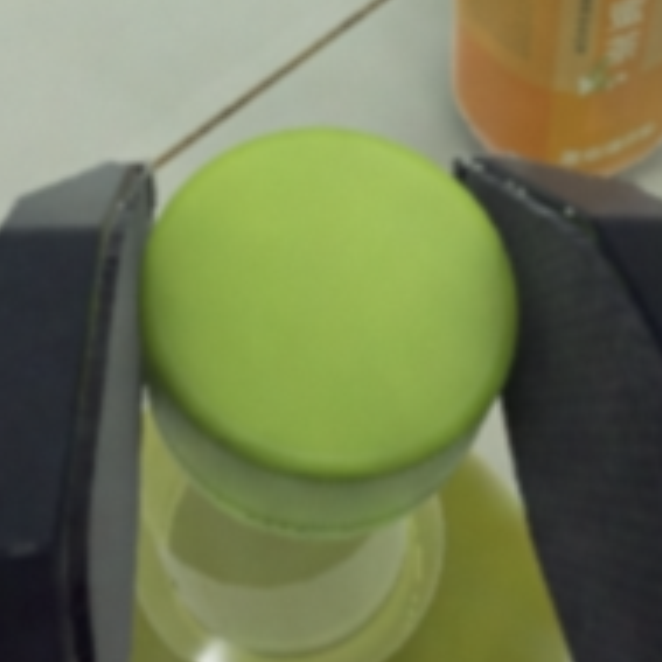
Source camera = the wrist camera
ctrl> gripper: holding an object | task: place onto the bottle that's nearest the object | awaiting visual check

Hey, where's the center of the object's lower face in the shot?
(311, 366)
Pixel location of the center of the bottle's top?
(264, 449)
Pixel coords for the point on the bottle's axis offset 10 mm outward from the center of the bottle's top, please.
(249, 395)
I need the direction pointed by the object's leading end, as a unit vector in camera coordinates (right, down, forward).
[0.02, 0.55, 0.84]
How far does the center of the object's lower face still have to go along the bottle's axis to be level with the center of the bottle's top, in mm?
6 mm
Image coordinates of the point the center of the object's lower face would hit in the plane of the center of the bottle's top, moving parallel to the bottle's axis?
(317, 397)
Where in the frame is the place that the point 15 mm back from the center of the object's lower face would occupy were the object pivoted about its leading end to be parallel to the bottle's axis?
(294, 270)
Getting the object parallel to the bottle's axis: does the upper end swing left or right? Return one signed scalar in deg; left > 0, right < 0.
7
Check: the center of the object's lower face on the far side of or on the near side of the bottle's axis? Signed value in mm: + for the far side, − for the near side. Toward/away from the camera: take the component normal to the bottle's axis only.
4
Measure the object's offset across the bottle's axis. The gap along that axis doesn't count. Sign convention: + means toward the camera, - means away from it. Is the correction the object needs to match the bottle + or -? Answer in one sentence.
The correction is +.
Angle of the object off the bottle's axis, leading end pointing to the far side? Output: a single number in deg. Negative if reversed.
11
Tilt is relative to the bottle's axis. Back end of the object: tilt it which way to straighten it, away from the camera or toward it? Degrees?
Away from the camera, 11°
